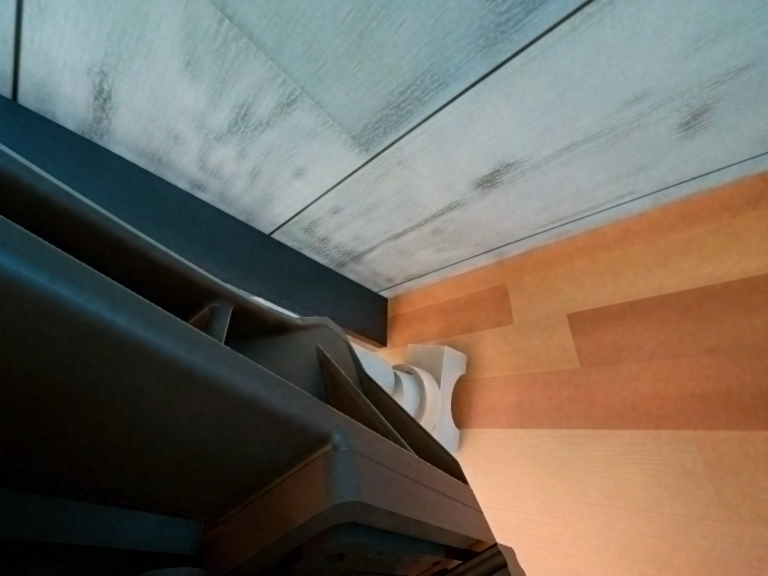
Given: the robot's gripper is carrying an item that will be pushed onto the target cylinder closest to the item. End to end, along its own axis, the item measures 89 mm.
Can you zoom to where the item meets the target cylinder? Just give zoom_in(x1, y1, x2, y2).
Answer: zoom_in(300, 330, 430, 460)
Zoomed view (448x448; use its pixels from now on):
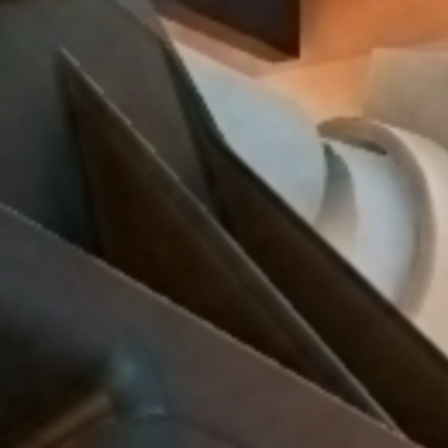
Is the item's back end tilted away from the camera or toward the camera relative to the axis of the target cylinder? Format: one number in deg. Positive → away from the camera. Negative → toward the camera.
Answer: -14.8
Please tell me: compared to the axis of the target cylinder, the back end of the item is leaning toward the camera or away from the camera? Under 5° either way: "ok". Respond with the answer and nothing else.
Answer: toward
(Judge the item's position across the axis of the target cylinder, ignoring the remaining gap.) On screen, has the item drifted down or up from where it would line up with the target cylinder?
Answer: Up
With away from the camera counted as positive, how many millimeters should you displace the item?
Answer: -5.9 mm
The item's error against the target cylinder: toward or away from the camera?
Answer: Away
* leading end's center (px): [245, 176]
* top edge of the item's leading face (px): [264, 88]
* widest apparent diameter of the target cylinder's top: 194 px
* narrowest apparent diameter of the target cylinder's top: 134 px
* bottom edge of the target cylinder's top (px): [268, 323]
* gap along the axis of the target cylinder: 5.3 mm
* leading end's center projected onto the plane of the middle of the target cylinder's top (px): [266, 181]
